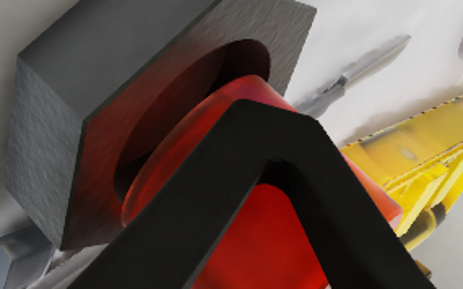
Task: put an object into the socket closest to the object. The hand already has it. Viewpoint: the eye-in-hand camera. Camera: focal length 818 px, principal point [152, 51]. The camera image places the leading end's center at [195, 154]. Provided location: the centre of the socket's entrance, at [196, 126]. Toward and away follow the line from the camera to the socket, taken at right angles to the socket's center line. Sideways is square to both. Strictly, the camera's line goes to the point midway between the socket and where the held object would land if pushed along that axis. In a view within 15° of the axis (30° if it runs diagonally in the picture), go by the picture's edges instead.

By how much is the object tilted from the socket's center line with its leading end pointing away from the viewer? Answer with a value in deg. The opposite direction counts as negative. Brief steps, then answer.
Leading end at [195, 154]
20 mm back along its center line: [279, 231]
If it were straight, that would be at [277, 230]
The difference has a component of 2.8 px away from the viewer
At about 1.59 px/mm, that's 2.8 / 1.59 = 1.8 mm
Its tail end leans asin(1.8 / 20) = 5° that way, so its leading end points toward the viewer
=> -5
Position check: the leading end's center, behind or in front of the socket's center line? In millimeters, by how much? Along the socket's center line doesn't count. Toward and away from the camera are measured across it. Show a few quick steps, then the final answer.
Leading end at [195, 154], socket at [196, 126]
Gap along the axis ≈ 1.9 mm
Pushed straight in, it lands at [188, 147]
Its miss has a component of 9.0 px away from the viewer
Scale that way ≈ 2.25 px/mm
Offset = 9.0 / 2.25 = 4.0 mm
=> Behind, 4.0 mm
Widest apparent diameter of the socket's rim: 214 px
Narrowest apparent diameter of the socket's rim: 87 px
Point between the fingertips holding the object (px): [248, 186]
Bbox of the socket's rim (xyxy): [114, 39, 270, 207]
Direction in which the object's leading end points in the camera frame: [-0.68, -0.60, 0.41]
